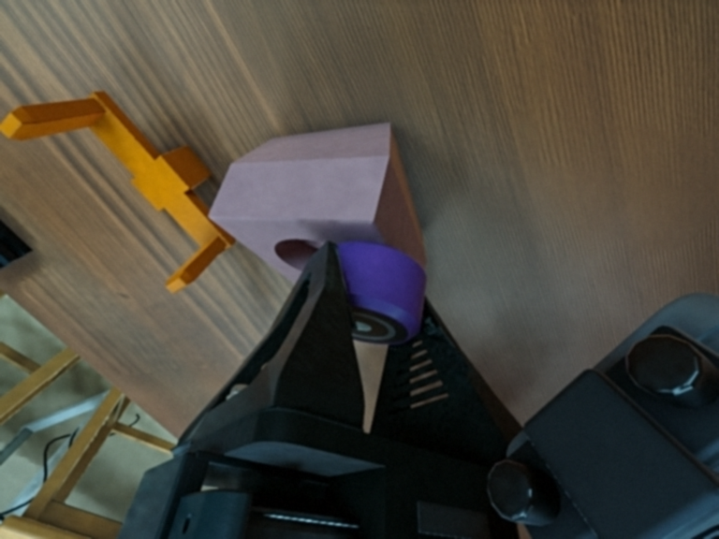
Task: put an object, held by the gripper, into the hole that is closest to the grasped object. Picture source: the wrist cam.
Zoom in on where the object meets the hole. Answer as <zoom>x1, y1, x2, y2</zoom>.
<zoom>180, 90, 550, 460</zoom>
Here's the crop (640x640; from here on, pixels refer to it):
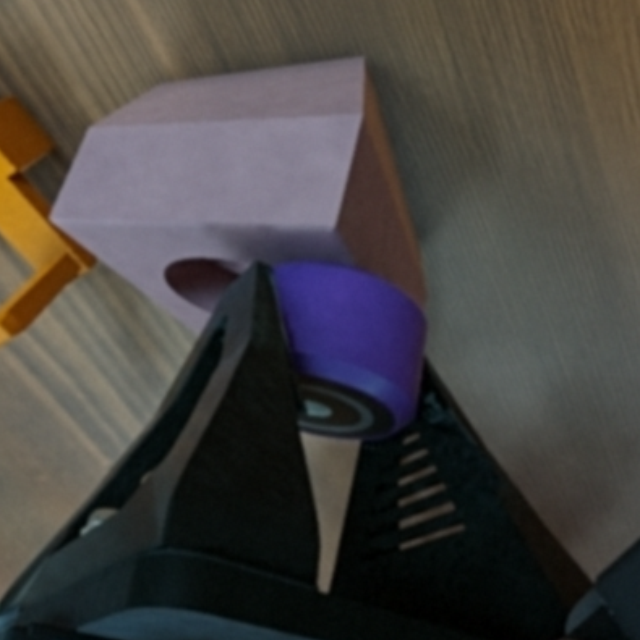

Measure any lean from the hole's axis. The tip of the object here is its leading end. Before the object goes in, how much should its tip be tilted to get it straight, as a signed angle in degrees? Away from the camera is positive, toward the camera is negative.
-7°

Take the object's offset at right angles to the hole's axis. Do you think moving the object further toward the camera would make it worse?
Yes

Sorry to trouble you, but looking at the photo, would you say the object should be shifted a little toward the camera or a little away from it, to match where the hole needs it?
away

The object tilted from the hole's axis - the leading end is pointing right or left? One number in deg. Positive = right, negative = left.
0
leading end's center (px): (335, 307)
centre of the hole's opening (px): (247, 299)
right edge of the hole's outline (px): (330, 321)
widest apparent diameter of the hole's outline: 174 px
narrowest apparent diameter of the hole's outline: 60 px
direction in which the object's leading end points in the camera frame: [0.21, -0.86, 0.47]
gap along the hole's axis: 3.2 mm
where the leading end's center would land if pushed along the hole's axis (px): (338, 295)
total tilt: 7 degrees
